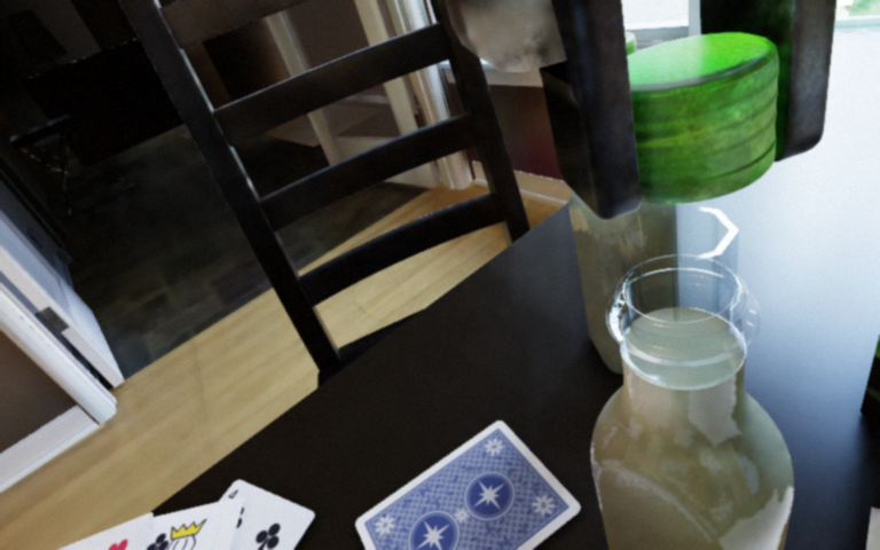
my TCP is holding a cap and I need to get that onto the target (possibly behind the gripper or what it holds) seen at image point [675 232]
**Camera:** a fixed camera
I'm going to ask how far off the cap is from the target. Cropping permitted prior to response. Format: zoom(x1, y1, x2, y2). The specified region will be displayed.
zoom(500, 10, 880, 390)
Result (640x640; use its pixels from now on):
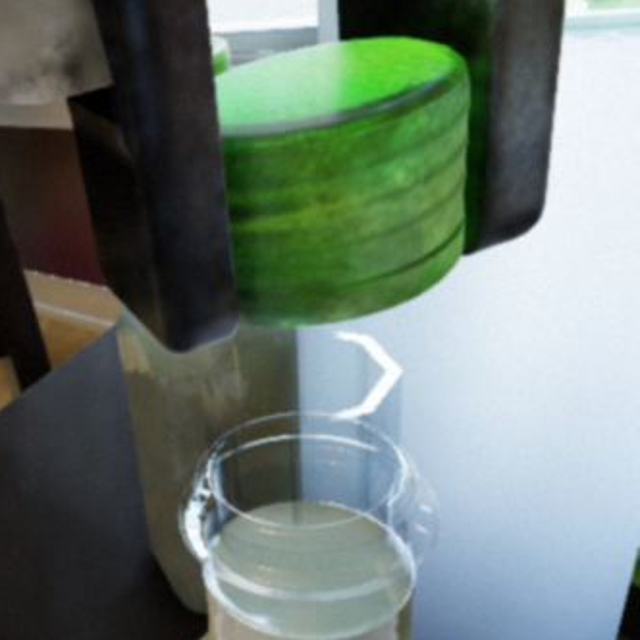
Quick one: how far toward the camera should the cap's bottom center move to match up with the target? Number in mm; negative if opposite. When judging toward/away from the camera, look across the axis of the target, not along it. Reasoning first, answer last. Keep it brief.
Bottom at (311, 261), target at (296, 374)
Gap along the axis ≈ 14.5 mm
Pushed straight on, it lands at (314, 379)
Its miss has a component of 5.4 px toward the camera
Scale that way ≈ 5.06 px/mm
Offset = 5.4 / 5.06 = 1.1 mm
So: -1.1
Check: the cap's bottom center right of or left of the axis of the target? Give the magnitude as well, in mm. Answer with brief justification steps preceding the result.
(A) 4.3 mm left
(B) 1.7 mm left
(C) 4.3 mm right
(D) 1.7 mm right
Bottom at (311, 261), target at (296, 374)
Gap along the axis ≈ 14.5 mm
Pushed straight on, it lands at (314, 379)
Its miss has a component of 17.3 px right
Scale that way ≈ 9.9 px/mm
Offset = 17.3 / 9.9 = 1.7 mm
So: D
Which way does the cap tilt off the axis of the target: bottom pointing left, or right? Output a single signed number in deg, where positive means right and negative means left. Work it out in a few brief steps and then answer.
Bottom at (311, 261)
10 mm back along its center line: (306, 166)
If it were straight, that would be at (308, 166)
The difference has a component of 2.2 px left
At about 11.76 px/mm, that's 2.2 / 11.76 = 0.2 mm
Its rear end leans asin(0.2 / 10) = 1° that way, so its bottom points right
So: 1
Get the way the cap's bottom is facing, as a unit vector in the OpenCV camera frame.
[0.30, 0.78, 0.54]
